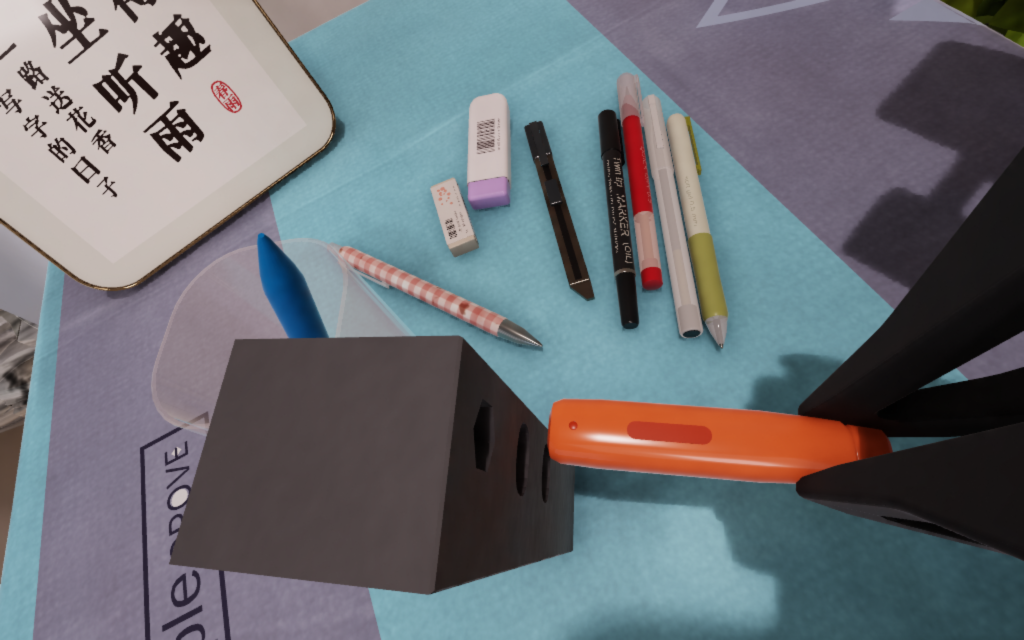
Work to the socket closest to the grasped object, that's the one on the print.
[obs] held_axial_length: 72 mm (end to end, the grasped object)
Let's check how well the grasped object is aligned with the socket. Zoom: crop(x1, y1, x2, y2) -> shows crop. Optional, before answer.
crop(450, 280, 770, 600)
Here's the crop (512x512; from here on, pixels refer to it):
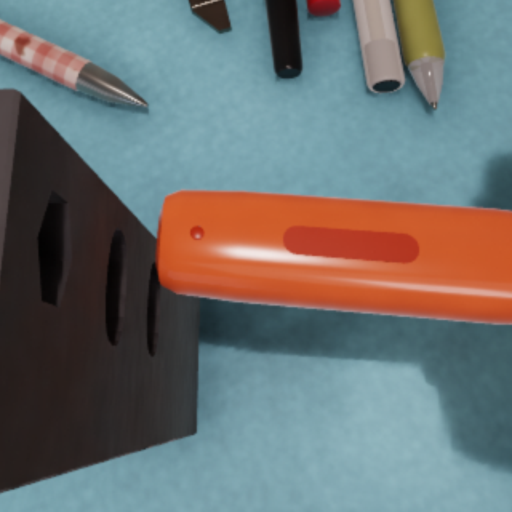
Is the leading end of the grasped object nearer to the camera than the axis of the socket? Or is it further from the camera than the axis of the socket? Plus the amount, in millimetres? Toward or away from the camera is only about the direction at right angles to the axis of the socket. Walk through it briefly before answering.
Leading end at (159,239), socket at (116,286)
Gap along the axis ≈ 6.0 mm
Pushed straight in, it lands at (120,238)
Its miss has a component of 2.4 px further from the camera
Scale that way ≈ 1.43 px/mm
Offset = 2.4 / 1.43 = 1.7 mm
Answer: 1.7 mm further
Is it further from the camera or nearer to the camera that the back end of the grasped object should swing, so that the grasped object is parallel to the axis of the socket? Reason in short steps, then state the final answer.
If it were straight, the grasped object would be seen about 80° from end-on
It's seen about 84° from end-on
Its back end leans 84 - 80 = 4° further from the camera, so its leading end points nearer to the camera
Answer: Nearer
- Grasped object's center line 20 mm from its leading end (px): (295,250)
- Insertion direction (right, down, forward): [-0.97, 0.02, 0.24]
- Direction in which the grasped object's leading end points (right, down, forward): [-0.98, -0.03, 0.20]
